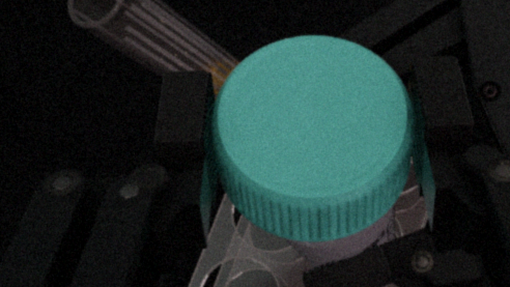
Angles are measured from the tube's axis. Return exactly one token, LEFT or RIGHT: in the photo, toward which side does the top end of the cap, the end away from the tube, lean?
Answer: RIGHT

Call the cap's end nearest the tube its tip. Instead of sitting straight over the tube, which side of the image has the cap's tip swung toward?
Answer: Left

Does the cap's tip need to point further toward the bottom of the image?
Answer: No
